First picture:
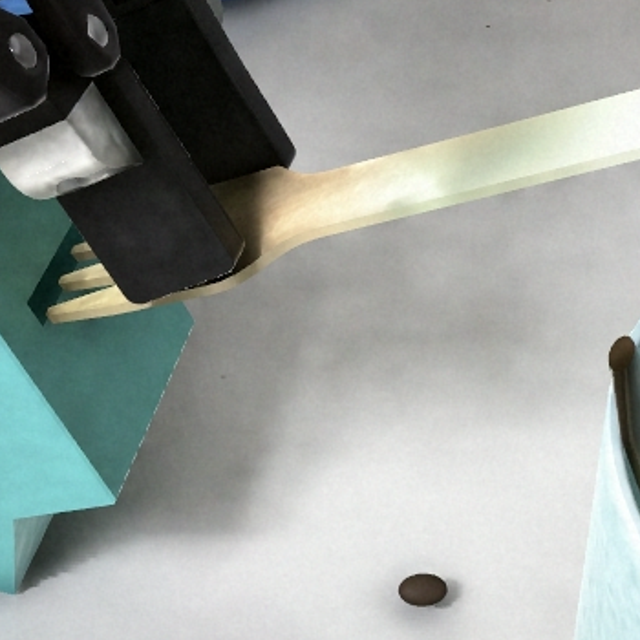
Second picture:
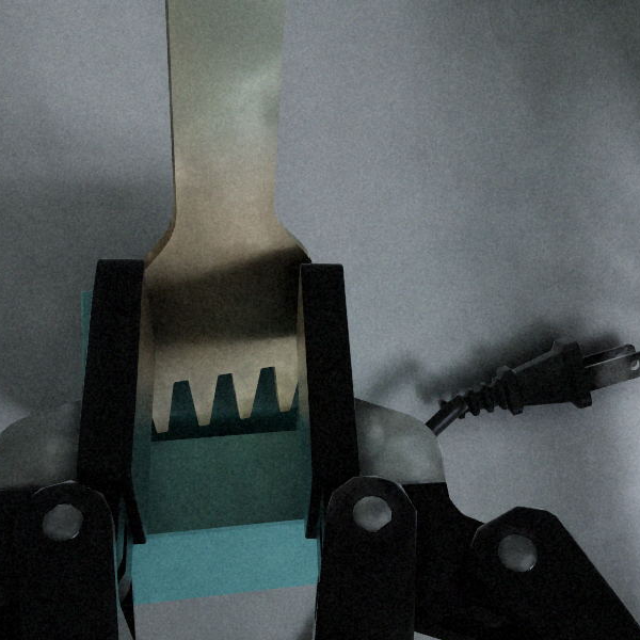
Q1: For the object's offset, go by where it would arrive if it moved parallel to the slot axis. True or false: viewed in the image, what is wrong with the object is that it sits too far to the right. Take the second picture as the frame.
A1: True

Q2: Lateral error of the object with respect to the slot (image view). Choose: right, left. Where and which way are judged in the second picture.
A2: Right

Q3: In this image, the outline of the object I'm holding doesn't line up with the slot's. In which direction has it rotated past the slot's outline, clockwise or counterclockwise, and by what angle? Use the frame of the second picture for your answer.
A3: Counterclockwise, 7°.

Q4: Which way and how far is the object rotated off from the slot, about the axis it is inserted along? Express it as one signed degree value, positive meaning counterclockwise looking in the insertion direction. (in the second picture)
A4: +7°

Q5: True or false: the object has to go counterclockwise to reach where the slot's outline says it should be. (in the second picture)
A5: False.

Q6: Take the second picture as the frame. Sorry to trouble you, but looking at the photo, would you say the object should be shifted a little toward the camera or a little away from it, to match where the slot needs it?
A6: toward

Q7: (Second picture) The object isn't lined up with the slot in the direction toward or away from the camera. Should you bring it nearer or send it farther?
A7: Nearer

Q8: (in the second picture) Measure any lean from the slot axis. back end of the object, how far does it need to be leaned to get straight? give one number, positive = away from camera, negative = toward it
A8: +2°

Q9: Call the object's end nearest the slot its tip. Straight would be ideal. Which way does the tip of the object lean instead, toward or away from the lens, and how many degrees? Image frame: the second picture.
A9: Away from the lens, 2°

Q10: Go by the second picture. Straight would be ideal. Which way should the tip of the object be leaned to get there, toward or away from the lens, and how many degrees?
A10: Toward the lens, 2°

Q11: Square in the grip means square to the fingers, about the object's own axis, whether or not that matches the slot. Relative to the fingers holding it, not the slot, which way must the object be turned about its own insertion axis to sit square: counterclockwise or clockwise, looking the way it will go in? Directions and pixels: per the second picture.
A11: Clockwise

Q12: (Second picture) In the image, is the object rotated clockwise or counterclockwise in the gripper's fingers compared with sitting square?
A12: counterclockwise
